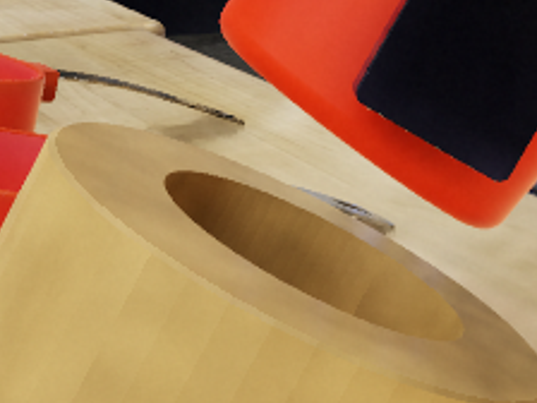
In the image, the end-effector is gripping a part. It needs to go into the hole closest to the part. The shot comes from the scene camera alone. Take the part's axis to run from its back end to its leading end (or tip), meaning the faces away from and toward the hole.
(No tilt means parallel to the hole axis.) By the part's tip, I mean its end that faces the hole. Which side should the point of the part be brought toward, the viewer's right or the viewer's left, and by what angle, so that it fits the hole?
The viewer's right, 8.6°
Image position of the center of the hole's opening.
(320, 252)
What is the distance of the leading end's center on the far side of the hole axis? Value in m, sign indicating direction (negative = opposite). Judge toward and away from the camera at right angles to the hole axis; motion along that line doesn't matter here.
-0.0087
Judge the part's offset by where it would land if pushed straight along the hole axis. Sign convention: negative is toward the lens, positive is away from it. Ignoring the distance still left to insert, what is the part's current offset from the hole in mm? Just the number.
-8.7
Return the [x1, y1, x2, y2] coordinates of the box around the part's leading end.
[214, 30, 484, 236]
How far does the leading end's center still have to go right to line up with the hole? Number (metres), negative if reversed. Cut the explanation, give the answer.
+0.0041
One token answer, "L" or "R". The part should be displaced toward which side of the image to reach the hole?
R
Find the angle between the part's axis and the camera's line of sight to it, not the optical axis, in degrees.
85.6
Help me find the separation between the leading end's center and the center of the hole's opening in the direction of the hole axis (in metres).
0.0202
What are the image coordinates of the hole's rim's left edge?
(168, 173)
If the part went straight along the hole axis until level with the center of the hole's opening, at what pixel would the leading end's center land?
(290, 251)
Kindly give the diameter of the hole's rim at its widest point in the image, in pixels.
336
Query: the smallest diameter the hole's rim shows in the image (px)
75
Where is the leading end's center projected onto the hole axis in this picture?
(380, 142)
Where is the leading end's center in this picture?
(354, 134)
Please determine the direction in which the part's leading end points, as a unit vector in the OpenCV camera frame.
[-0.61, 0.79, 0.03]
